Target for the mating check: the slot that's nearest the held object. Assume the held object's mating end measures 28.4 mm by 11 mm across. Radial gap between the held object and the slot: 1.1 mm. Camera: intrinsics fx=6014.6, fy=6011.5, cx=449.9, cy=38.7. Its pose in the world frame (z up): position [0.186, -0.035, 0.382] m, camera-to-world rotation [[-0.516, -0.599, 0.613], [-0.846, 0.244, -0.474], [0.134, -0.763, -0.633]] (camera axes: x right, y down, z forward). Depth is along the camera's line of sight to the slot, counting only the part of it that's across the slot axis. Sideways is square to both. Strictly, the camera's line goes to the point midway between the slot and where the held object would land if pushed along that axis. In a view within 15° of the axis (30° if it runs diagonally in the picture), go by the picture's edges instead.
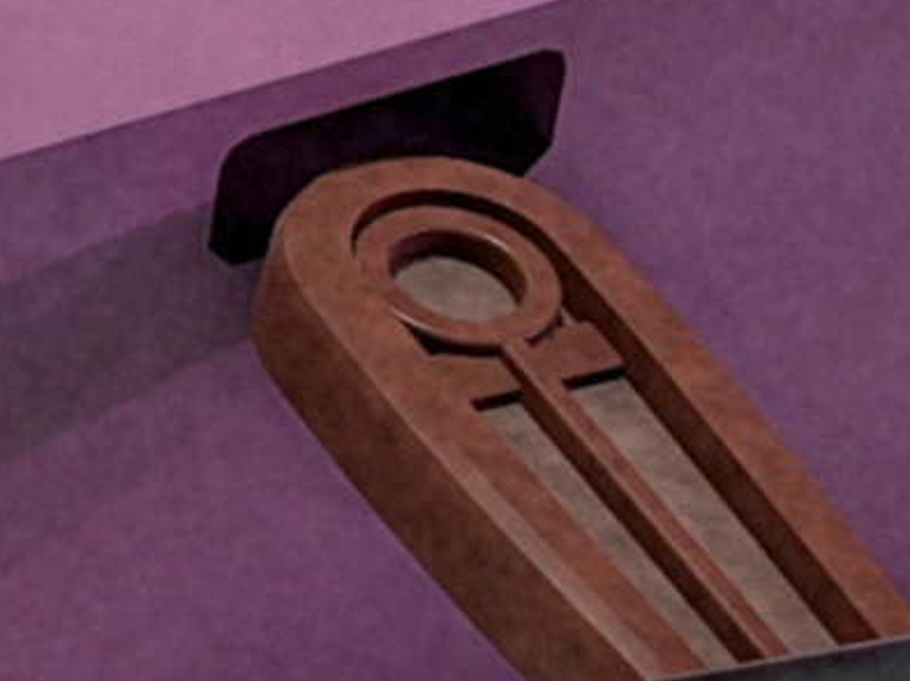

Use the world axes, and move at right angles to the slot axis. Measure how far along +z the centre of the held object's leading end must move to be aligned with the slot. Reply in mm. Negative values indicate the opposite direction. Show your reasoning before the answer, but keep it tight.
Move right ≈ 4.4 mm, along [0.00, -0.82, 0.57]
Move farther from the camera ≈ -0.7 mm, along [0.00, -0.57, -0.82]
z: 4.4 × 0.57 + -0.7 × -0.82 = 3.1 mm
=> 3.1
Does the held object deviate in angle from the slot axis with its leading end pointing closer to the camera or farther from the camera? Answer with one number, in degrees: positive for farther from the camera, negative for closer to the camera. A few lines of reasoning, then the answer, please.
Leading end at (348, 200)
50 mm back along its center line: (711, 633)
If it were straight, that would be at (707, 637)
The difference has a component of 0.0 px closer to the camera
At about 7.54 px/mm, that's 0.0 / 7.54 = 0.0 mm
Its rear end leans asin(0.0 / 50) = 0° that way
=> 0
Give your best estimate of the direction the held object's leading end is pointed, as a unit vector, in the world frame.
[1.00, 0.01, 0.00]
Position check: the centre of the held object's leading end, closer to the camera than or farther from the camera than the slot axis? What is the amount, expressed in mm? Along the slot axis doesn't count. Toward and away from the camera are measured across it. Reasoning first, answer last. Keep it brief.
Leading end at (348, 200), slot at (389, 157)
Gap along the axis ≈ 0.2 mm
Pushed straight in, it lands at (347, 199)
Its miss has a component of 5.3 px farther from the camera
Scale that way ≈ 8.02 px/mm
Offset = 5.3 / 8.02 = 0.7 mm
=> farther, 0.7 mm
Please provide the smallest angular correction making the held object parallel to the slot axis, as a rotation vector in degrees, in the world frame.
[0, 0, 0]
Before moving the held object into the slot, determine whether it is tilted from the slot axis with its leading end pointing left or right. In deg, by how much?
0°
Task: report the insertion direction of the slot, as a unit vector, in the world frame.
[1.00, 0.00, 0.00]
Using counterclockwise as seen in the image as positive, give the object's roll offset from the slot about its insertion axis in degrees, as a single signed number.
-7
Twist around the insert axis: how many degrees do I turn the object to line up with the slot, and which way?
7°, counterclockwise
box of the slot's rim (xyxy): [209, 51, 564, 260]
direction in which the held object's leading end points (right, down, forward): [-0.52, -0.59, 0.61]
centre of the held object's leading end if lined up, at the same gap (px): (390, 159)
